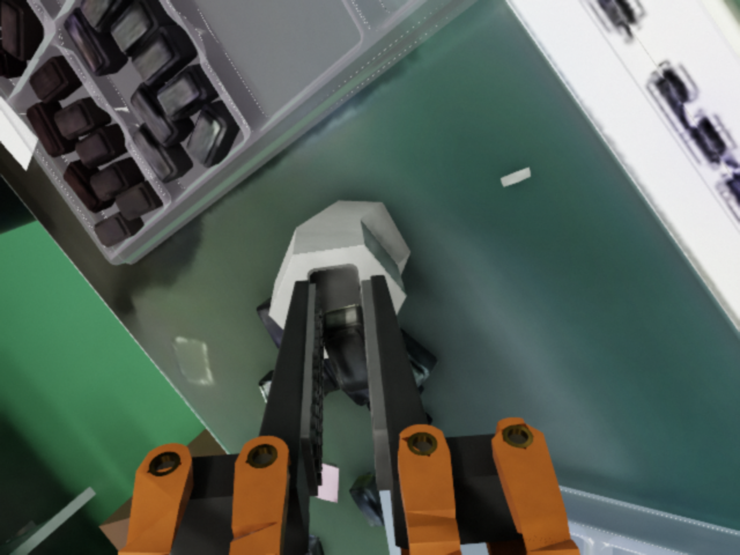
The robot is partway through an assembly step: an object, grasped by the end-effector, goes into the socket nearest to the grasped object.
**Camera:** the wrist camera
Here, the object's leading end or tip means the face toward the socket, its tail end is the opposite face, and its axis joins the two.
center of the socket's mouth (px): [337, 305]
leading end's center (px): [351, 338]
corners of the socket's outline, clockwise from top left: [308, 272], [355, 265], [365, 337], [321, 343]
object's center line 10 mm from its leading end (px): [352, 357]
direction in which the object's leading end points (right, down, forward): [-0.06, -0.52, 0.85]
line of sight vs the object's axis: 38 degrees
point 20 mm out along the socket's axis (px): [339, 333]
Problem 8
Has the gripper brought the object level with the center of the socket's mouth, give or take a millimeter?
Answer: no
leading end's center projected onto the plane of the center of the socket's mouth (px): [349, 315]
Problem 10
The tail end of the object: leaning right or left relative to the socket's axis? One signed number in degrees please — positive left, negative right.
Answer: 1
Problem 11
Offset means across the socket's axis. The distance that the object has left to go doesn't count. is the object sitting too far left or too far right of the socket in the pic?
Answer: too far right
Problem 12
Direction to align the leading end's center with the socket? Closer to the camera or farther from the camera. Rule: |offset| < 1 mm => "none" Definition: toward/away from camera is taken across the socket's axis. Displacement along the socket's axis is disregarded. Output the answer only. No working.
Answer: closer
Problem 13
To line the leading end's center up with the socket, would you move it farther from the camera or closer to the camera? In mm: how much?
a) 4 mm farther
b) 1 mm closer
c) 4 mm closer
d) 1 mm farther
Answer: c
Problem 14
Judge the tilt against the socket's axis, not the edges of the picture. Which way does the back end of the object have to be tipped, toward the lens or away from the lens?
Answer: Toward the lens
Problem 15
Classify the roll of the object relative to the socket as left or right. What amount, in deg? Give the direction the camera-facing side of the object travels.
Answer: left, 8 degrees
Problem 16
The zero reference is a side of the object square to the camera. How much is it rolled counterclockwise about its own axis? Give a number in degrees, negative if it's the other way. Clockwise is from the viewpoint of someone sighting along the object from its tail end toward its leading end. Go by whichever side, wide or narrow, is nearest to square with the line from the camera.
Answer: 13
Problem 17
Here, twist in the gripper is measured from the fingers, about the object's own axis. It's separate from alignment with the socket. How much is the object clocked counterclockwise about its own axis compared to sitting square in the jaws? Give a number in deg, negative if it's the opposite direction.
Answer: 12
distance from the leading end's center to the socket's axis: 6 mm
